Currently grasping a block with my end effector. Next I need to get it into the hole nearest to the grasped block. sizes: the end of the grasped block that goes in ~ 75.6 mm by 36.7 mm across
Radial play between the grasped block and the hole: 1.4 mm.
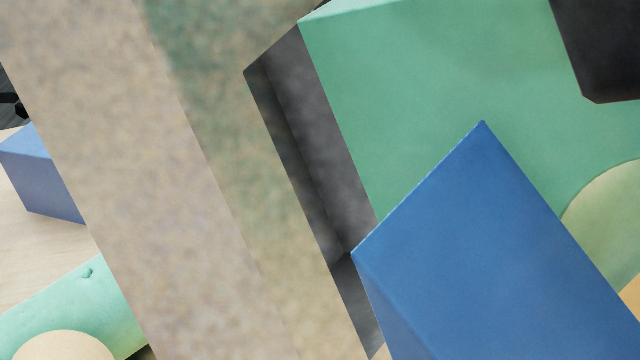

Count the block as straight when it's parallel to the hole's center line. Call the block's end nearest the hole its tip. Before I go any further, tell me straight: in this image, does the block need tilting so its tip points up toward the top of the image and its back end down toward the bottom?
Yes

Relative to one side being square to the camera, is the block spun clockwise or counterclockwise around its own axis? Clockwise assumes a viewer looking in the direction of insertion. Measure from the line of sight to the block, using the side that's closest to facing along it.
counterclockwise

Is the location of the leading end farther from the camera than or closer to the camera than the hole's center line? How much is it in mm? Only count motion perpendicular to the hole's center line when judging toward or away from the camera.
closer, 5.8 mm

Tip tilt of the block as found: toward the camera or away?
As found, the tip is tilted 9° away from the camera.

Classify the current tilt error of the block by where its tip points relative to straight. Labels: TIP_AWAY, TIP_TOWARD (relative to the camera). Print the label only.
TIP_AWAY
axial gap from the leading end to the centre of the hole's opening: 21.1 mm
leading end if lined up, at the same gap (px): [431, 176]
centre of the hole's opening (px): [356, 175]
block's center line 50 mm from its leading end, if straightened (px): [625, 148]
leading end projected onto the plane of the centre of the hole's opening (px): [340, 147]

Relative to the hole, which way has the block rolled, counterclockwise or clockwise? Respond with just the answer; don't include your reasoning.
clockwise

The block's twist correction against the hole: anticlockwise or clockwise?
The twist correction is anticlockwise.
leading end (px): [415, 148]
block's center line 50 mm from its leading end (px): [603, 132]
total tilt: 9°
